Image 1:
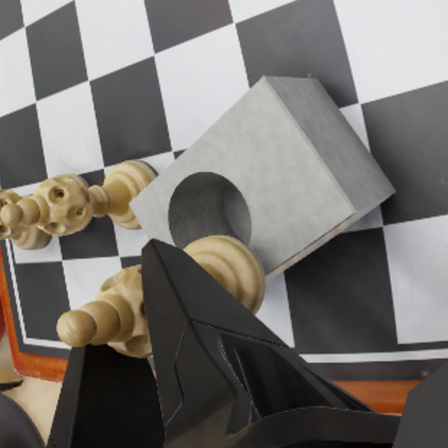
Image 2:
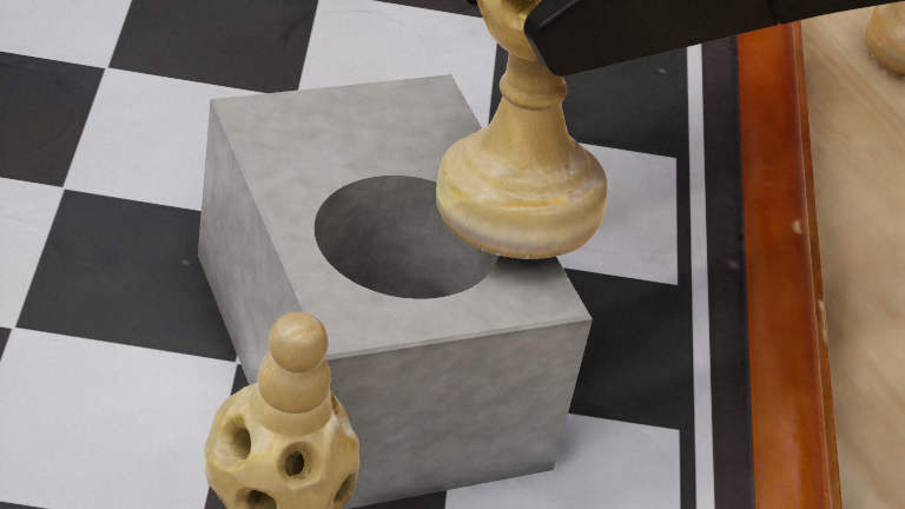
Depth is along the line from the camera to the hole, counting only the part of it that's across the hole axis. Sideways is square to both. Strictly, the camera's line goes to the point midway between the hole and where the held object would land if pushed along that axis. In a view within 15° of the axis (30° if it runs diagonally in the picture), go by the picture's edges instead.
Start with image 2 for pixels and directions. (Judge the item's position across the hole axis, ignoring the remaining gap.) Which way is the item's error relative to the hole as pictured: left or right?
Right
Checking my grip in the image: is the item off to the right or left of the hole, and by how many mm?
Right, 17.4 mm
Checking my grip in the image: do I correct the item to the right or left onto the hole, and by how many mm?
Left, 17.4 mm
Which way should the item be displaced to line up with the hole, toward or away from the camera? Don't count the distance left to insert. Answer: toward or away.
toward
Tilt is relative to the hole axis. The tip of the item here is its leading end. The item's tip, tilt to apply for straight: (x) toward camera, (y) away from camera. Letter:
y
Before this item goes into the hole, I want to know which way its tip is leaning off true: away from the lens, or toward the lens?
Toward the lens
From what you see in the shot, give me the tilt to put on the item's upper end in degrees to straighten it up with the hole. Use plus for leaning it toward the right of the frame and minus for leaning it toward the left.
4°
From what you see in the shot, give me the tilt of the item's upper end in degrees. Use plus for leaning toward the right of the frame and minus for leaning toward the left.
-4°
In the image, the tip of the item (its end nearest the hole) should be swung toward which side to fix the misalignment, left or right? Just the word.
left
